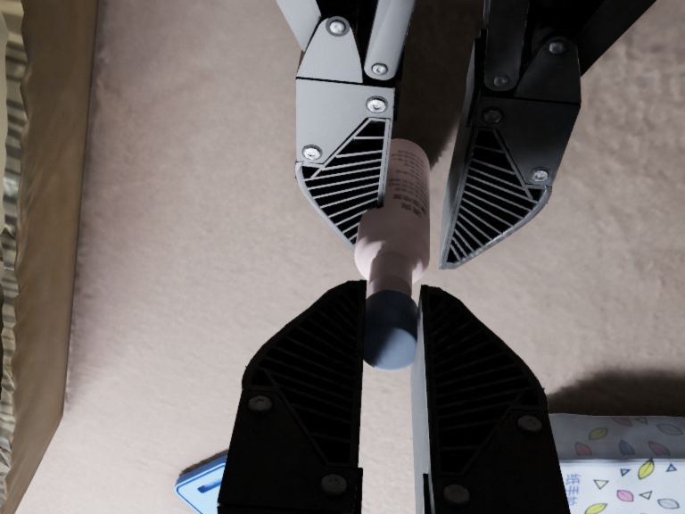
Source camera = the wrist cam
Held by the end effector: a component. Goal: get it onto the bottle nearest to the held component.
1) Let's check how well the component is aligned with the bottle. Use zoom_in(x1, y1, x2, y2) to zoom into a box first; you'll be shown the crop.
zoom_in(340, 260, 450, 370)
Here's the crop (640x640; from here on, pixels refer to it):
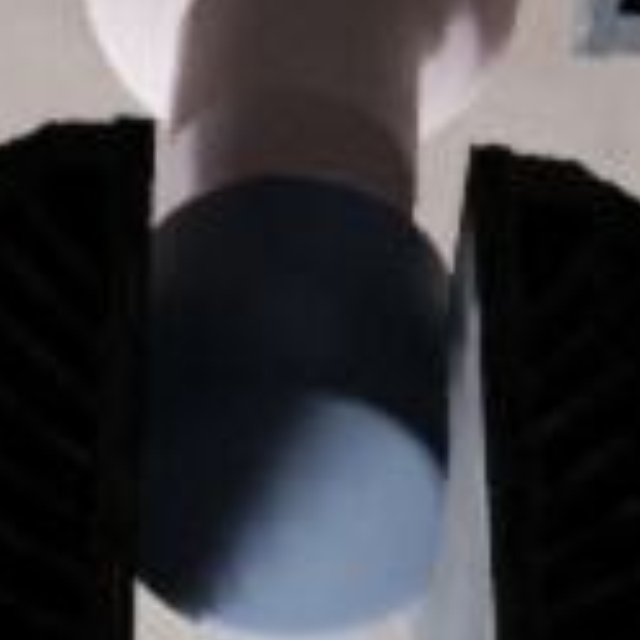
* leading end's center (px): [286, 302]
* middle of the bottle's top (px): [287, 194]
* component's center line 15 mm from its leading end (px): [285, 515]
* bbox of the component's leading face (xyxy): [118, 163, 456, 436]
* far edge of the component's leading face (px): [278, 437]
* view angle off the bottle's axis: 36°
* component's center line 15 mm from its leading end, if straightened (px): [273, 519]
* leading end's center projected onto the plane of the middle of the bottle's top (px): [289, 263]
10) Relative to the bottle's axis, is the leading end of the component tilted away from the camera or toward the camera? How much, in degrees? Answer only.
away, 1°
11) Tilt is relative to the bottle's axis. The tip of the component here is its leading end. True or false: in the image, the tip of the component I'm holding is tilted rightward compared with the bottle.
False
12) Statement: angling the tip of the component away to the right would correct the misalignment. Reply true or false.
true
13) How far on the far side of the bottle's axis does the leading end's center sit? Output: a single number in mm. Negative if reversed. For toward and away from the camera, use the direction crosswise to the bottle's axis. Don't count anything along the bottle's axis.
3.8
